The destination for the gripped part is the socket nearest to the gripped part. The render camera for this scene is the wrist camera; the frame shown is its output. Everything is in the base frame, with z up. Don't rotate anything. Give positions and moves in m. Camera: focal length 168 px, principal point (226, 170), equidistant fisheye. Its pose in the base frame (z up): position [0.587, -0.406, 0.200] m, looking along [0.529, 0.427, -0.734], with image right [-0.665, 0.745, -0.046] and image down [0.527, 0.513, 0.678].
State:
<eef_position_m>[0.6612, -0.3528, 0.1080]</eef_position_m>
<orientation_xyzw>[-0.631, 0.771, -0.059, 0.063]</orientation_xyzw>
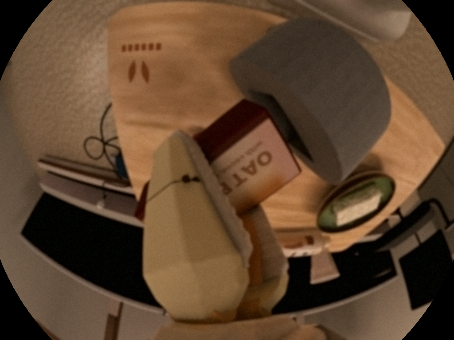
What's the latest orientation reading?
[-0.631, 0.771, -0.059, 0.063]
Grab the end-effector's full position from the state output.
[0.6612, -0.3528, 0.1080]
